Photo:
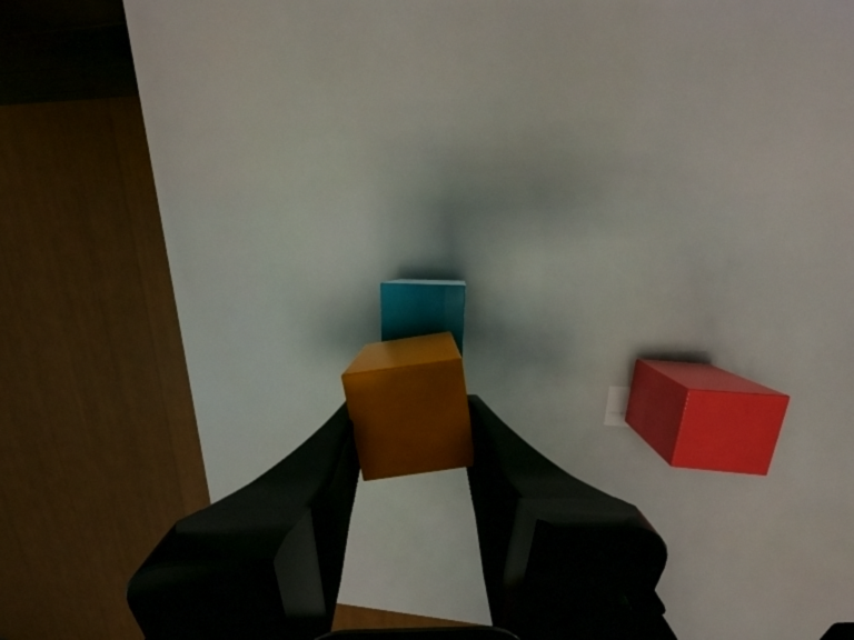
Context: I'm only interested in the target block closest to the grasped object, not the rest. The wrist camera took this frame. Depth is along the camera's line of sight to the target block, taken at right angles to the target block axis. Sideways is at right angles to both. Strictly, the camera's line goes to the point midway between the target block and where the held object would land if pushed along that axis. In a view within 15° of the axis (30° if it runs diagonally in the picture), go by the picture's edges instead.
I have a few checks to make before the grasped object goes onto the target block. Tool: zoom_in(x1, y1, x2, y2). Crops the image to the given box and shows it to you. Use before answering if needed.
zoom_in(260, 260, 580, 580)
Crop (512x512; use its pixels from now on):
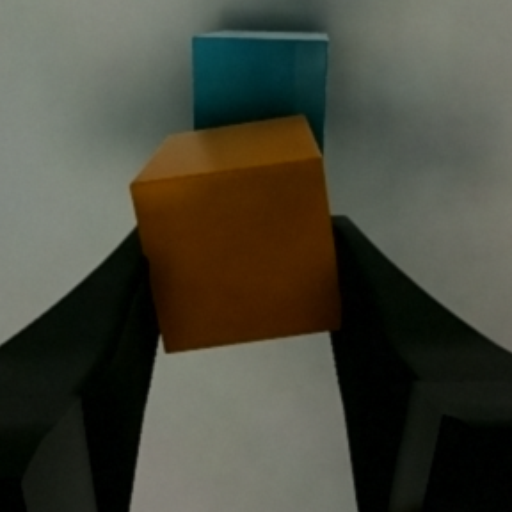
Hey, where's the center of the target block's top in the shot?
(257, 105)
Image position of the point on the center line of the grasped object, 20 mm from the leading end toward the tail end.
(243, 218)
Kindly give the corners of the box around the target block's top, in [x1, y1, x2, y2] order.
[190, 35, 329, 173]
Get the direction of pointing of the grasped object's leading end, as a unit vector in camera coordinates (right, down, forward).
[-0.01, -0.17, 0.98]
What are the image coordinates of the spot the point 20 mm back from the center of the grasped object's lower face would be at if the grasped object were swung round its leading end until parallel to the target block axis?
(233, 219)
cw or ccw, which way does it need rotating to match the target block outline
cw
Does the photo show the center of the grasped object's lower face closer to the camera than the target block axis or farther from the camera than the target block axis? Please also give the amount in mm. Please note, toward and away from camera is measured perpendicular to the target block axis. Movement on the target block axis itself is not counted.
22.7 mm farther
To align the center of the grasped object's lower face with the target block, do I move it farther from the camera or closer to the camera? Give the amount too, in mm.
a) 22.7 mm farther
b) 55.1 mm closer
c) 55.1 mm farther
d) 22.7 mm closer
d
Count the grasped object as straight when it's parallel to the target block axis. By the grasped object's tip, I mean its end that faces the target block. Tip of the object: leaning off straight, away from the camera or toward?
Away
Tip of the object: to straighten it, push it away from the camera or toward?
Toward
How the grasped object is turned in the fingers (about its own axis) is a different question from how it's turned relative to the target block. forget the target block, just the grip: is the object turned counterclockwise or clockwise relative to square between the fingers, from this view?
counterclockwise
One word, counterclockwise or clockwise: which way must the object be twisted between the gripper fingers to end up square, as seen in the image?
clockwise
